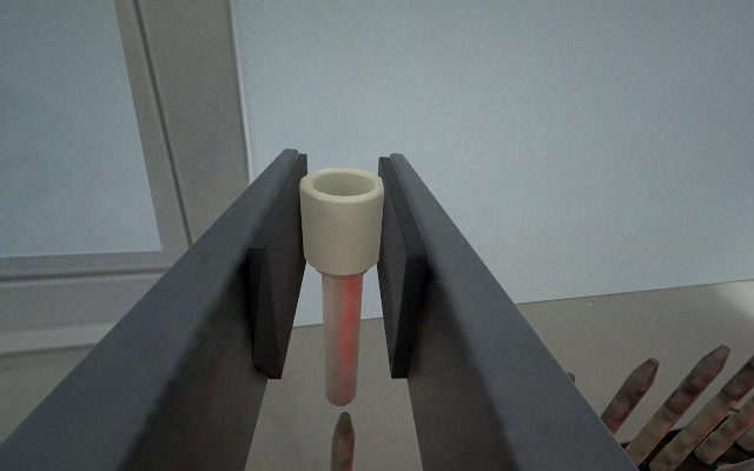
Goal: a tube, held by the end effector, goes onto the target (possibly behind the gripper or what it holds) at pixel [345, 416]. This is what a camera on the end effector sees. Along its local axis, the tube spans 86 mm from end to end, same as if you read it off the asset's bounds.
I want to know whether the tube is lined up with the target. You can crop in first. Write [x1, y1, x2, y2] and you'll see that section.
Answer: [280, 320, 400, 440]
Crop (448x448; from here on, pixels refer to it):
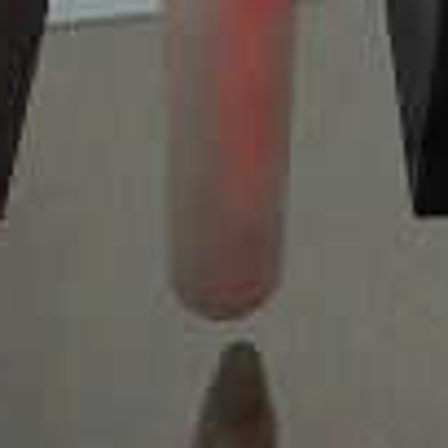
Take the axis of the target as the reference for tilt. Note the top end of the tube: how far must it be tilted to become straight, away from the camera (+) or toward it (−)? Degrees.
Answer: 3°
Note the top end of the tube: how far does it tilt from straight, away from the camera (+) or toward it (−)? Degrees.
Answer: -3°
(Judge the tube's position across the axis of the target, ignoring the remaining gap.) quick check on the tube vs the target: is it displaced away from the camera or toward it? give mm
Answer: away from the camera, 9.1 mm
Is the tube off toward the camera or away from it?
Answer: away
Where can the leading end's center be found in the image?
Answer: (226, 263)
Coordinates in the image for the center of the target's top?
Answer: (241, 360)
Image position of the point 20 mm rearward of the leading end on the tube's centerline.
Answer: (227, 139)
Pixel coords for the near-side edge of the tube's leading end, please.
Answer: (222, 321)
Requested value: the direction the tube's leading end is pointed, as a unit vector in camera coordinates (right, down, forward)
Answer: [-0.07, 0.85, 0.52]
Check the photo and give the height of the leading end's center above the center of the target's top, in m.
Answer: 0.0017 m
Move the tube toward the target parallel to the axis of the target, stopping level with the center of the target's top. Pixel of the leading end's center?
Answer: (225, 274)
